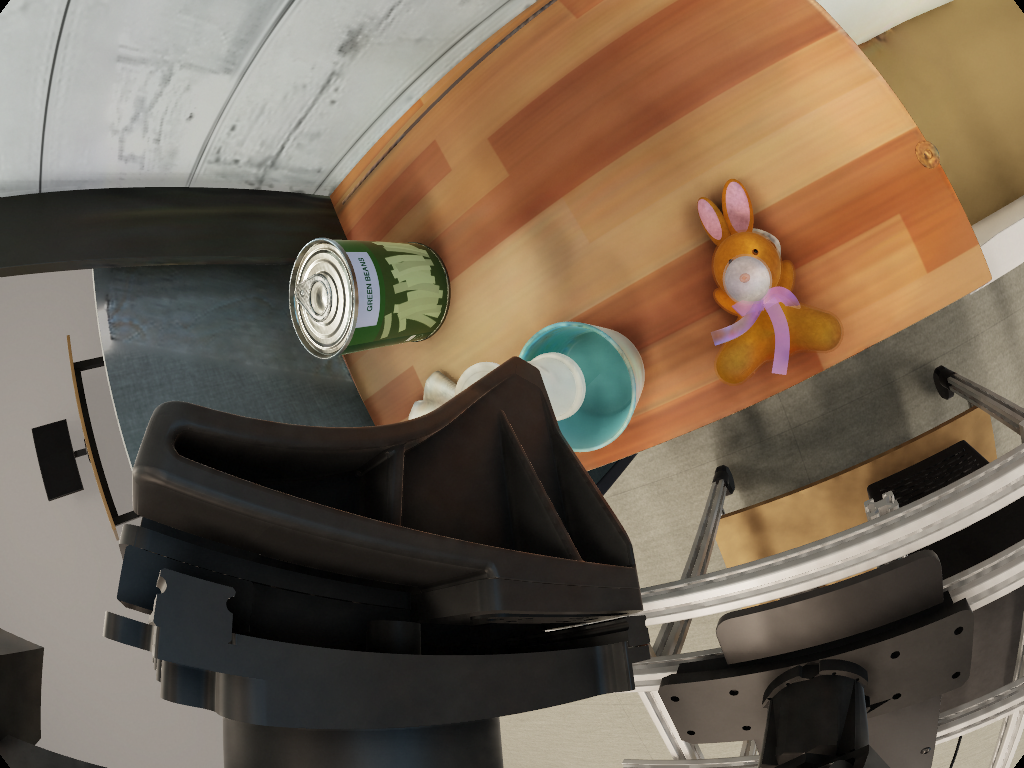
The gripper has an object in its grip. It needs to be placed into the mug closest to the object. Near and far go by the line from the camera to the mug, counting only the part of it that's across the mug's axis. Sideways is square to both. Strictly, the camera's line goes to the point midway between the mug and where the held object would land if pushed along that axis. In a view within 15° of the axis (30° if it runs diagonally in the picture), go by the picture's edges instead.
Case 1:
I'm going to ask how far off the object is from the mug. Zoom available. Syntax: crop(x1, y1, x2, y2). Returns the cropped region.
crop(400, 220, 670, 490)
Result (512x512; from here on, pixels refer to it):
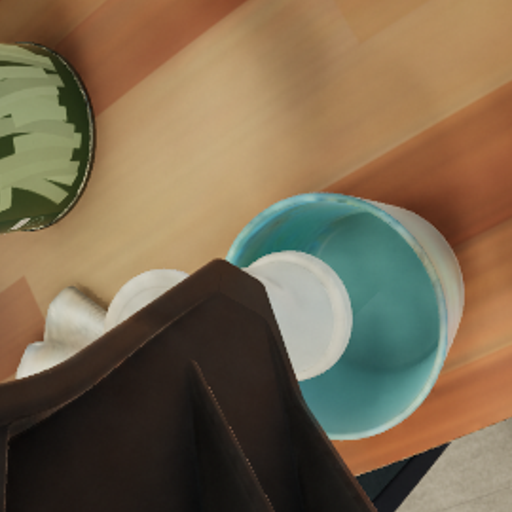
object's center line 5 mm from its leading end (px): (284, 317)

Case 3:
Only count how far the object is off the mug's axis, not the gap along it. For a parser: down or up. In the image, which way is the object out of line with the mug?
up

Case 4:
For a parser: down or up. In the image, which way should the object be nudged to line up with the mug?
down
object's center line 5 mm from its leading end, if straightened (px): (285, 319)
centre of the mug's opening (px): (323, 320)
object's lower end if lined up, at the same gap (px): (318, 323)

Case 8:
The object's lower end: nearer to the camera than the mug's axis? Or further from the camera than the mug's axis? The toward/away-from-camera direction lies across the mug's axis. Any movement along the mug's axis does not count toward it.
further
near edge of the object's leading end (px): (347, 288)
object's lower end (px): (294, 314)

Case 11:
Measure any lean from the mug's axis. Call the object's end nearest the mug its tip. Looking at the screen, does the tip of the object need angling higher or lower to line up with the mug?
Higher

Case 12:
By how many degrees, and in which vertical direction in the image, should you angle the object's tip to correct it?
4° up
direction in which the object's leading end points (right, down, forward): [0.54, -0.13, 0.83]
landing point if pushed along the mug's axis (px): (300, 311)
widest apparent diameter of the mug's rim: 238 px
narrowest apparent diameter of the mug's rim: 211 px
